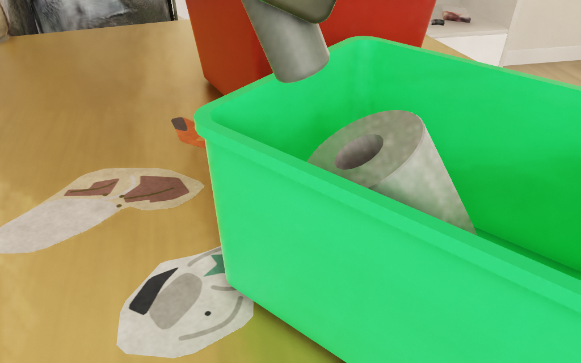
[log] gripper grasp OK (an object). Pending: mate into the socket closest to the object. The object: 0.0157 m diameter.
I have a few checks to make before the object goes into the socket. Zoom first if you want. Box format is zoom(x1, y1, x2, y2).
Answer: zoom(170, 0, 440, 270)
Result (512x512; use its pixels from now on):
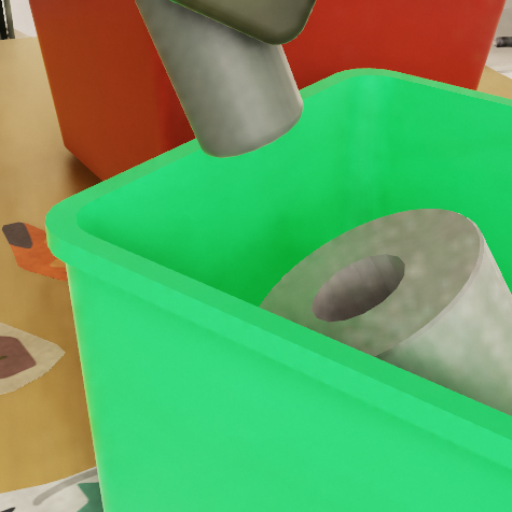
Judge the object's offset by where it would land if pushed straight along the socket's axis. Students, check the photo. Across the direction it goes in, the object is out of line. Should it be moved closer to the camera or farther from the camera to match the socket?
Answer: Farther
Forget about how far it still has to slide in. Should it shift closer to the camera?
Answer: No
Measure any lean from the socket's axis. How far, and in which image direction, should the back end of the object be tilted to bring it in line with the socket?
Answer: 8.1° to the left
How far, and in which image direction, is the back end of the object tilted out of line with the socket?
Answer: 8.1° to the right
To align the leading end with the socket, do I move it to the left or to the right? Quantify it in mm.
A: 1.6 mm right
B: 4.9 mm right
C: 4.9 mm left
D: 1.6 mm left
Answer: A
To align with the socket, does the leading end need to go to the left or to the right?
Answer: Right
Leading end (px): (255, 135)
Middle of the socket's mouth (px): (357, 287)
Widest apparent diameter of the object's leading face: 110 px
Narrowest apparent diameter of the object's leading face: 33 px
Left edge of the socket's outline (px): (312, 313)
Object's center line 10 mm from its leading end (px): (228, 70)
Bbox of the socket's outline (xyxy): [312, 254, 404, 321]
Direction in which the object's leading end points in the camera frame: [0.39, 0.79, 0.48]
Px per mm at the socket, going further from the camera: 2.9
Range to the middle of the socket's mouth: 14.6 cm
